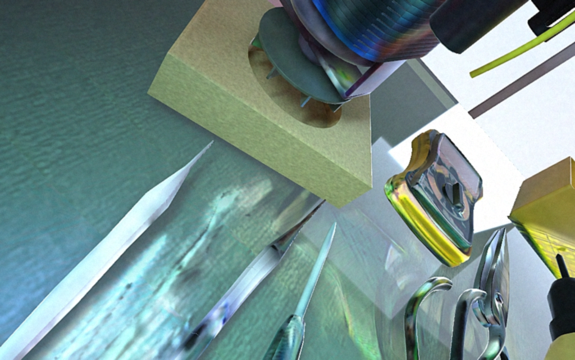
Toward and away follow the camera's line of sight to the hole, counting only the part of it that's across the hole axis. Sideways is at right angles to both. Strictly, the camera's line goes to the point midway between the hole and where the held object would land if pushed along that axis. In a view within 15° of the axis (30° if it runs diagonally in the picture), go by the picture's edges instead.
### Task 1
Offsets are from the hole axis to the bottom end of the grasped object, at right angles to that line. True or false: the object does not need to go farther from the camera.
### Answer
True

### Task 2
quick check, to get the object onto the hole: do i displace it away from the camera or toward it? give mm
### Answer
toward the camera, 4.6 mm

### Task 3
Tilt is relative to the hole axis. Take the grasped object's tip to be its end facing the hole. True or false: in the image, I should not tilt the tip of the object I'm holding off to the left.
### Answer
False

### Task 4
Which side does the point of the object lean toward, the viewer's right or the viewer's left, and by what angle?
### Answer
The viewer's right, 2.7°

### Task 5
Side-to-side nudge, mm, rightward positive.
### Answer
3.3 mm

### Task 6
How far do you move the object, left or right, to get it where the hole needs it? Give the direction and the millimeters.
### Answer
3.3 mm right

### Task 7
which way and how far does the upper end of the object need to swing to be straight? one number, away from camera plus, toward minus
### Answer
+6.1°

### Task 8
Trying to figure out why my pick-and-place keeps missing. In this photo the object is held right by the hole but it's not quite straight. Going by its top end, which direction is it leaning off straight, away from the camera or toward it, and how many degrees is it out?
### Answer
Toward the camera, 6.1°

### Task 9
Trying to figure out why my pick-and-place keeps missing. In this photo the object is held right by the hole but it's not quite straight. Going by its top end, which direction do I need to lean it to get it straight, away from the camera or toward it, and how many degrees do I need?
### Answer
Away from the camera, 6.1°
